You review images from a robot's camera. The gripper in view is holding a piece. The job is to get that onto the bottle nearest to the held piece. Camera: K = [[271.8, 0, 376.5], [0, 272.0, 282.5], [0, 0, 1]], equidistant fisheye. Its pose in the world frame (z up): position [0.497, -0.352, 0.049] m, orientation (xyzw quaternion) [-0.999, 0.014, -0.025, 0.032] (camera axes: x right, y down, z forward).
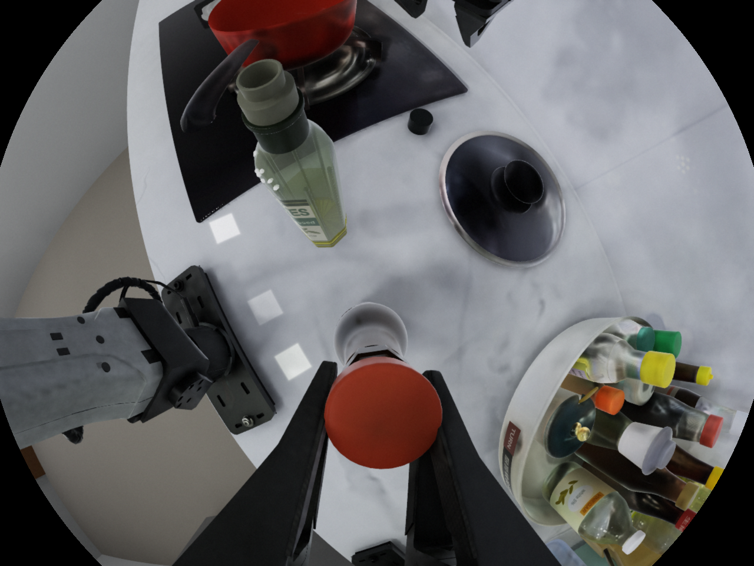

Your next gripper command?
Tilt the piece's back end 2.8° left and 3.1° away from the camera, pivoting on its leading end. Shift the piece 2.7 mm towards the camera. Then slide it straight on.
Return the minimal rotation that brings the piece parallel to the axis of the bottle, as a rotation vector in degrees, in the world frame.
[3, -2, 0]
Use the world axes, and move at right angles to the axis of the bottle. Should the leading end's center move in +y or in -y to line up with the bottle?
+y
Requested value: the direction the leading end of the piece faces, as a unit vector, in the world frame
[-0.04, -0.06, -1.00]
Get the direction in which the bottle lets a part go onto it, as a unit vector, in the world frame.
[0.00, 0.00, -1.00]
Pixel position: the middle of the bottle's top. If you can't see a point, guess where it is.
(377, 385)
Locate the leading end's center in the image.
(379, 404)
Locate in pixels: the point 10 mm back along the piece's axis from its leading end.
(383, 416)
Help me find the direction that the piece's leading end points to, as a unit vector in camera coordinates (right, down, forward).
[-0.09, 0.12, 0.99]
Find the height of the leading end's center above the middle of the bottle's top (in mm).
11.0 mm
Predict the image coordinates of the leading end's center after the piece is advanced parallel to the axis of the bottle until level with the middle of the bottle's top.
(377, 392)
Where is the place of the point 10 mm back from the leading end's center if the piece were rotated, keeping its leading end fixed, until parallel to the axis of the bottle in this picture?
(382, 418)
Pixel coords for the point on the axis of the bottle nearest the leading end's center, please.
(379, 396)
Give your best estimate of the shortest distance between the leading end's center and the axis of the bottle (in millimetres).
2.7 mm
